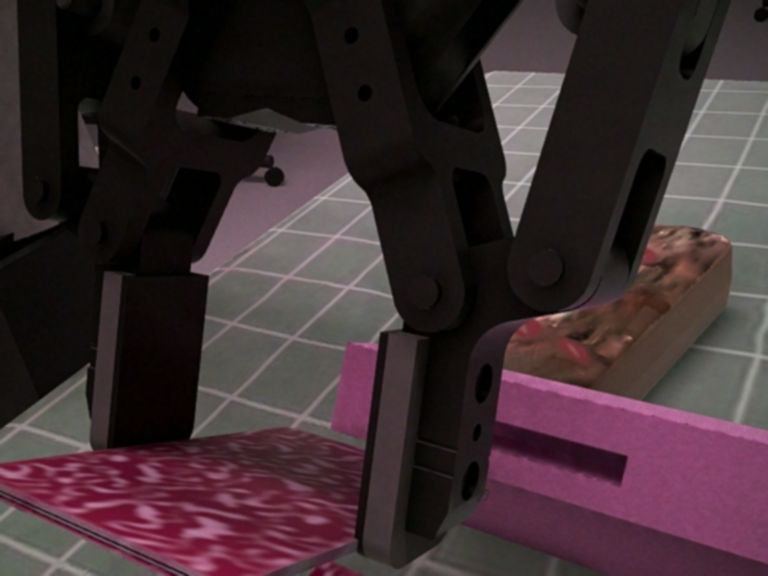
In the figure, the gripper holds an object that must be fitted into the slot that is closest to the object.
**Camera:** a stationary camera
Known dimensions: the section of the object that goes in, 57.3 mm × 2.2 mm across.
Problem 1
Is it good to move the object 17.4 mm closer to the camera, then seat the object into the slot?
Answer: Yes. It's already straight, so go ahead.
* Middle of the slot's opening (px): (504, 438)
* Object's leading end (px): (383, 459)
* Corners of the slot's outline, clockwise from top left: (403, 395), (627, 455), (621, 487), (398, 423)
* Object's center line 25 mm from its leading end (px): (323, 472)
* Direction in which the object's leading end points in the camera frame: [0.50, 0.07, 0.86]
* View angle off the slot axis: 23 deg
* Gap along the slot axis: 32.4 mm
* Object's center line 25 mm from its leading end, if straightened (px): (323, 470)
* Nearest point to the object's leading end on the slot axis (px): (449, 448)
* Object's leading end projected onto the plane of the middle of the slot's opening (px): (444, 448)
